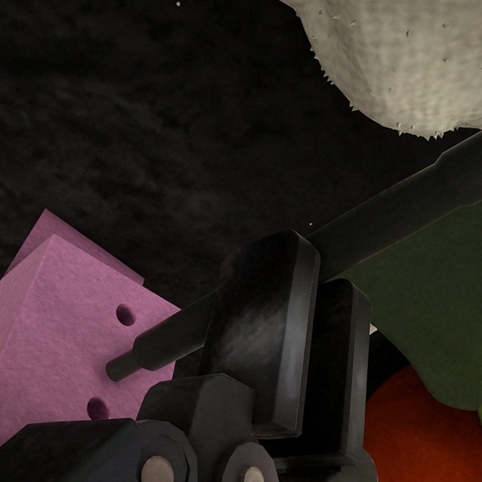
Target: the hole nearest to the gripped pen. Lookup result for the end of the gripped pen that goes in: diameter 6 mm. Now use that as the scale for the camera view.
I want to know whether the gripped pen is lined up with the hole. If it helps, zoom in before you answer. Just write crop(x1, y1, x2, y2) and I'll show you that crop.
crop(70, 290, 210, 430)
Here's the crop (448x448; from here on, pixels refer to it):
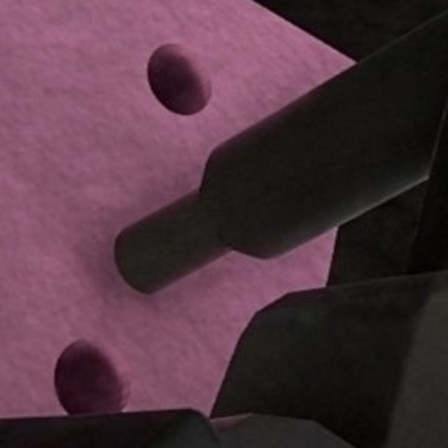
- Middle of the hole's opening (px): (92, 381)
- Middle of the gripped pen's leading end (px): (143, 259)
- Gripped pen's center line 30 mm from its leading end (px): (408, 111)
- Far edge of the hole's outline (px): (126, 363)
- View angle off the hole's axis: 34°
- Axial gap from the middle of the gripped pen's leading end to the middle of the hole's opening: 6 mm
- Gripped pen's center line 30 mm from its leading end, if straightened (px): (377, 138)
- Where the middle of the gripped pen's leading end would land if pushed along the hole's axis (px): (105, 278)
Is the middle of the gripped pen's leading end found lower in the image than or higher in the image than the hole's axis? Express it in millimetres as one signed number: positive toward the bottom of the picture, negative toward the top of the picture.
-7
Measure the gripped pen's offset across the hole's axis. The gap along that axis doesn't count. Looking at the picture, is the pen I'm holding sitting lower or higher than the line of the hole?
higher
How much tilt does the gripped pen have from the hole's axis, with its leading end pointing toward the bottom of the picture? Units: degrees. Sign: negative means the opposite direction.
2
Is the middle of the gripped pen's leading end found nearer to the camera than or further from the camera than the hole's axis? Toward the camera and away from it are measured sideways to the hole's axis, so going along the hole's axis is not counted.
Further
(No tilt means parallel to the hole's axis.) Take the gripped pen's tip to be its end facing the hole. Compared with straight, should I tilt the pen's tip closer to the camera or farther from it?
Farther from the camera.
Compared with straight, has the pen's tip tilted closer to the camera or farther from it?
Closer to the camera.
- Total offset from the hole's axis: 9 mm
